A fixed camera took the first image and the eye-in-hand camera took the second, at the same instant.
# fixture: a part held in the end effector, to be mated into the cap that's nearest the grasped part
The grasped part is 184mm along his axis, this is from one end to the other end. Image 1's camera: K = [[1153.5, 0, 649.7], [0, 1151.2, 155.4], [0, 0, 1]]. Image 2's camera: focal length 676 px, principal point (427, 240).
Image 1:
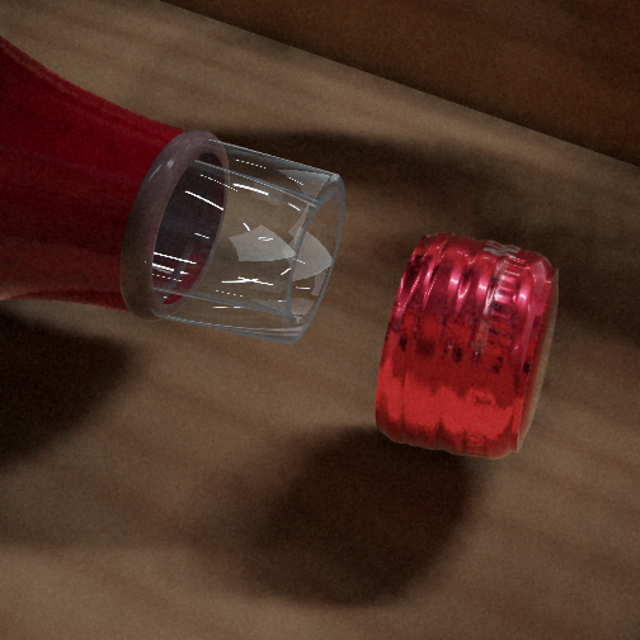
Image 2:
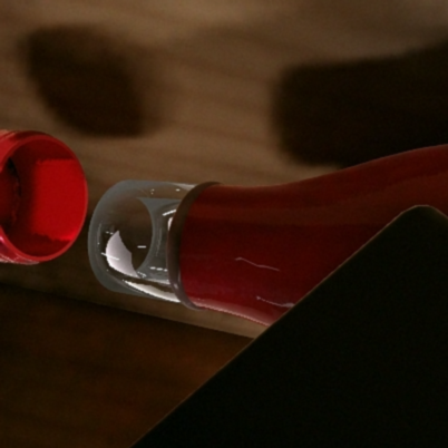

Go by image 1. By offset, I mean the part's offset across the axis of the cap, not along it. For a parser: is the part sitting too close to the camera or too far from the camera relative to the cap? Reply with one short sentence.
It is too far from the camera.
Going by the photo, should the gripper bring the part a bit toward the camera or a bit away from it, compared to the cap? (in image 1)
A bit toward the camera, 6 mm.
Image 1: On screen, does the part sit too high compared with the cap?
Yes
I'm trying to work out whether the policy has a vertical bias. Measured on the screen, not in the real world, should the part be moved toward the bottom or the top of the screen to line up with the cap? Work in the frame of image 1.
Bottom
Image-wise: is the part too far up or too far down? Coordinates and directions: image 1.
Too far up
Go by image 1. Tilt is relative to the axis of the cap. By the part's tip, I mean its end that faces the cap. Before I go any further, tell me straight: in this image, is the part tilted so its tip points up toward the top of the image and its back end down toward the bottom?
No
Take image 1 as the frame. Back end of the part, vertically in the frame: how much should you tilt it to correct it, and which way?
2°, down
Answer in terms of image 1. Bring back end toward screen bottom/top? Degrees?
Toward screen bottom, 2°
